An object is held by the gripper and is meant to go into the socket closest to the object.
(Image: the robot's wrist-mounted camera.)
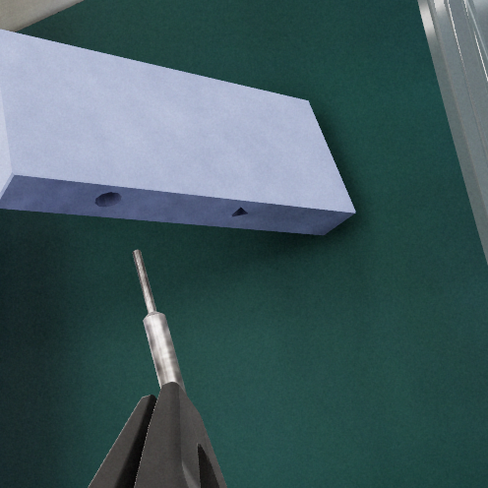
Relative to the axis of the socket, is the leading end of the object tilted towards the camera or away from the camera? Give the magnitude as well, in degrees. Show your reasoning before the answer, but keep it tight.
If it were straight, the object would be seen about 65° from end-on
It's seen about 70° from end-on
Its rear end leans 70 - 65 = 5° away from the camera, so its leading end points towards the camera
So: Towards, 5 degrees
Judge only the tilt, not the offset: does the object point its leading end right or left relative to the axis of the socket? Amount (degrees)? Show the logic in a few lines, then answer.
Leading end at (136, 250)
30 mm back along its center line: (164, 358)
If it were straight, that would be at (160, 357)
The difference has a component of 4.0 px right
At about 4.0 px/mm, that's 4.0 / 4.0 = 1.0 mm
Its rear end leans asin(1.0 / 30) = 2° that way, so its leading end points left
So: Left, 2 degrees
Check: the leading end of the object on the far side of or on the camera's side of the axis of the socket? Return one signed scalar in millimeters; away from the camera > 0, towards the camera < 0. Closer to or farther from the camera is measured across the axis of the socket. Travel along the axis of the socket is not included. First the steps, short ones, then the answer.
Leading end at (136, 250), socket at (108, 199)
Gap along the axis ≈ 15.9 mm
Pushed straight in, it lands at (124, 200)
Its miss has a component of 4.3 px away from the camera
Scale that way ≈ 1.79 px/mm
Offset = 4.3 / 1.79 = 2.4 mm
So: +2.4
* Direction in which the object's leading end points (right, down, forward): [-0.24, -0.90, 0.37]
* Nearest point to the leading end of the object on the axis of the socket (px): (119, 250)
